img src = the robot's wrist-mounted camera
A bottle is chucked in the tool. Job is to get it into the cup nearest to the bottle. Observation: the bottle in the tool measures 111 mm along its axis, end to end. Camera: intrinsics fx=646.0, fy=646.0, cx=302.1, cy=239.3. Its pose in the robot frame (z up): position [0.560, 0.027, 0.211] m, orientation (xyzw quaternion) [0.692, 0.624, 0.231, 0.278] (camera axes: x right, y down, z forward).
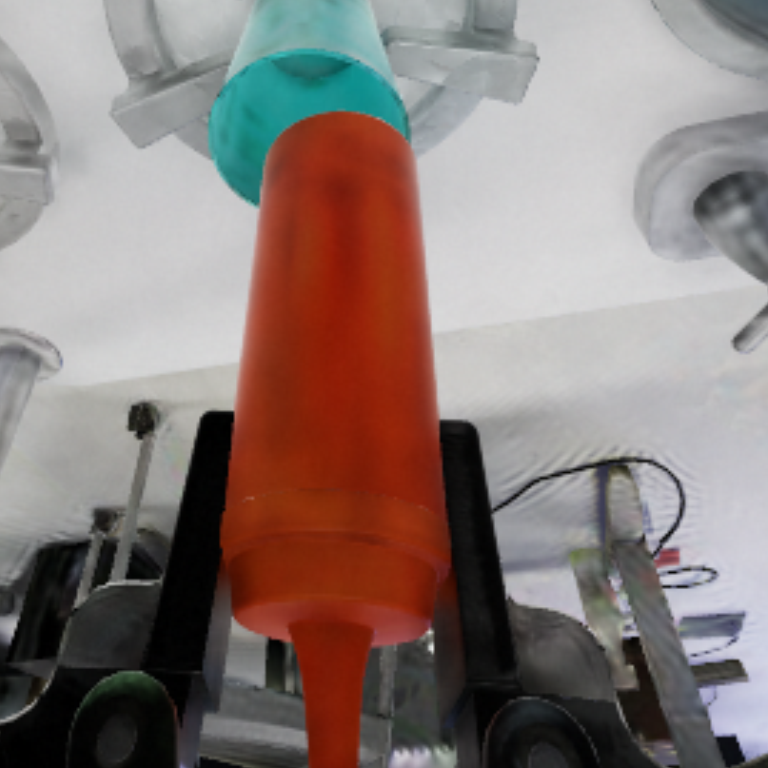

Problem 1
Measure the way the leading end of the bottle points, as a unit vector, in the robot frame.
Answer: [-0.06, 0.03, -1.00]
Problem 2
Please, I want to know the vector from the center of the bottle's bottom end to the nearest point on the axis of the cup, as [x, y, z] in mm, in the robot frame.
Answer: [-3.7, -7.3, 0.0]
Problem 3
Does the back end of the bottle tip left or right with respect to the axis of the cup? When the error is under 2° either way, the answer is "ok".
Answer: ok
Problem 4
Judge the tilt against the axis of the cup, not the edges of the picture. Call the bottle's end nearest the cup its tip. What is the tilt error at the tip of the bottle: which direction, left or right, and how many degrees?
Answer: Right, 2°
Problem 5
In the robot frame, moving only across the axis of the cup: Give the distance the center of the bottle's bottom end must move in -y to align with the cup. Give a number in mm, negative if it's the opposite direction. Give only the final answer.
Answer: 7
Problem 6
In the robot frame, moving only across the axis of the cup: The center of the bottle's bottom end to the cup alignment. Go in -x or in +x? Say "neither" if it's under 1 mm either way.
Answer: -x
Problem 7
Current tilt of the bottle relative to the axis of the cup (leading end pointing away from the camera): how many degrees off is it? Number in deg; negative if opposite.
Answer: -4
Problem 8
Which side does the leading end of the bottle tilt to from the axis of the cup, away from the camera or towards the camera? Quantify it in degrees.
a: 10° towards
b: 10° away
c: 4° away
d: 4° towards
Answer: d
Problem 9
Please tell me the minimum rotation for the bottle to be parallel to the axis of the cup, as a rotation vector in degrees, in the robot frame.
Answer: [-2, -3, 0]
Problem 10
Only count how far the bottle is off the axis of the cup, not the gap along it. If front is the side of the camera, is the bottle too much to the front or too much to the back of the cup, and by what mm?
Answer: Too much to the back, 3 mm.
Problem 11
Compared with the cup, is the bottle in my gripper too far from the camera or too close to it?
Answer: It's too far from the camera.
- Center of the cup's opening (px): [308, 144]
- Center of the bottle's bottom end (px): [340, 171]
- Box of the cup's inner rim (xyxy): [213, 56, 404, 217]
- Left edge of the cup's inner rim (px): [212, 144]
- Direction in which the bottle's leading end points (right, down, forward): [0.05, -0.72, 0.69]
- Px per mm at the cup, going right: 4.2
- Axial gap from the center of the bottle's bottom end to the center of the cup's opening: 7 mm
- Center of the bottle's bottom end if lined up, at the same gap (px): [307, 161]
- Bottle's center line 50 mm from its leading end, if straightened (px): [344, 338]
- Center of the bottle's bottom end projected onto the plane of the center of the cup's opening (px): [340, 154]
